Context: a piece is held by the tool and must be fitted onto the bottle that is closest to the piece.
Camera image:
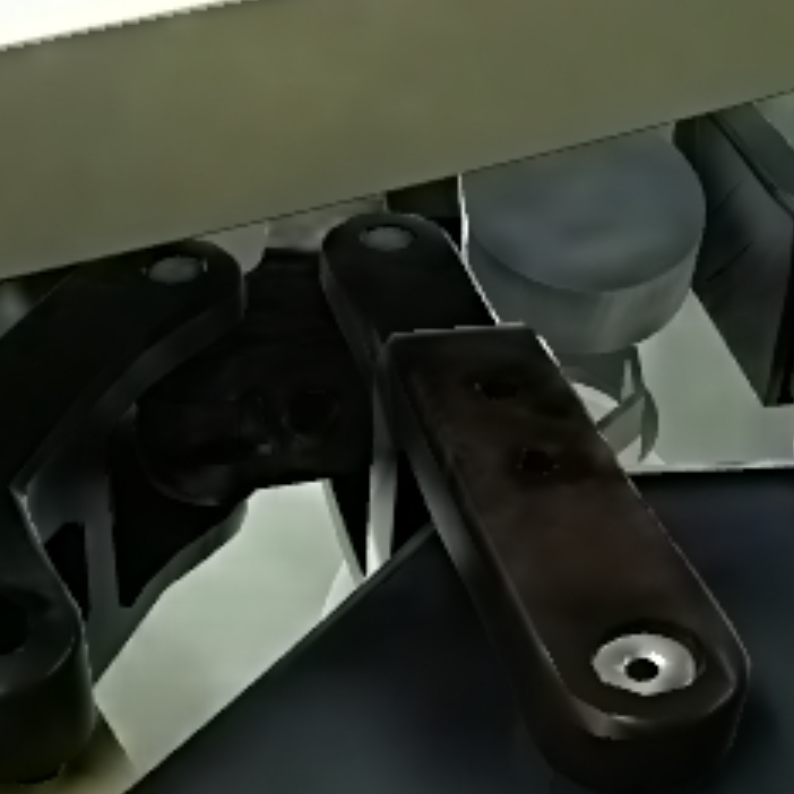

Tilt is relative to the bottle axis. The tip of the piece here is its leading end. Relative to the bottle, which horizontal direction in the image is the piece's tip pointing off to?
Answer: Left
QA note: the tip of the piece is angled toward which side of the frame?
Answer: Left
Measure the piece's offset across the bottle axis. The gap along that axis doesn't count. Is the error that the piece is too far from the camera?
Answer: No
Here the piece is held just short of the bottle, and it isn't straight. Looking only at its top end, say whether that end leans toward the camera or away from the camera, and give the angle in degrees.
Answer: Toward the camera, 10°
